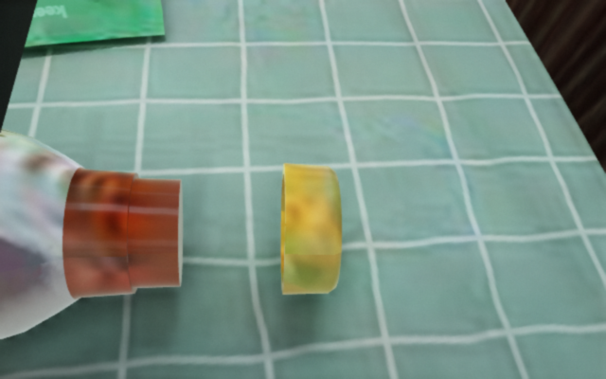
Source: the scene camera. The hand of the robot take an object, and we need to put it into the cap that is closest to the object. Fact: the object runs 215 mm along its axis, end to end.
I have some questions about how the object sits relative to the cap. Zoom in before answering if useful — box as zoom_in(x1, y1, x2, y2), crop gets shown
zoom_in(0, 9, 370, 379)
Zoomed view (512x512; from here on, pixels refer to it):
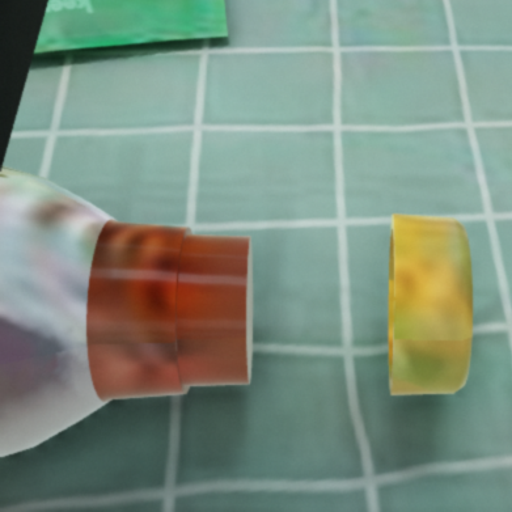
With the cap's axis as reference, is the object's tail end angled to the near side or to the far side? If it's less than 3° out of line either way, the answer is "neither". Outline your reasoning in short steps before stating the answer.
If it were straight, the object would be seen about 100° from end-on
It's seen about 91° from end-on
Its tail end leans 100 - 91 = 9° to the near side, so its leading end points to the far side
Answer: Near side
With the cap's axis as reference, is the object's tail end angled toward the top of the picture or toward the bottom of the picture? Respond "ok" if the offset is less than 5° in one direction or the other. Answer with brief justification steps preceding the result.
Leading end at [251, 309]
30 mm back along its center line: [112, 311]
If it were straight, that would be at [119, 308]
The difference has a component of 2.7 px toward the bottom of the picture
At about 4.41 px/mm, that's 2.7 / 4.41 = 0.6 mm
Its tail end leans asin(0.6 / 30) = 1° that way, so its leading end points toward the top of the picture
Answer: ok
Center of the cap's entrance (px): [391, 303]
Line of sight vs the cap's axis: 87°
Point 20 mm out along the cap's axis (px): [306, 302]
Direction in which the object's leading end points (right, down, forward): [0.97, 0.01, 0.25]
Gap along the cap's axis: 33.1 mm
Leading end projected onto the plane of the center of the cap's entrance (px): [391, 309]
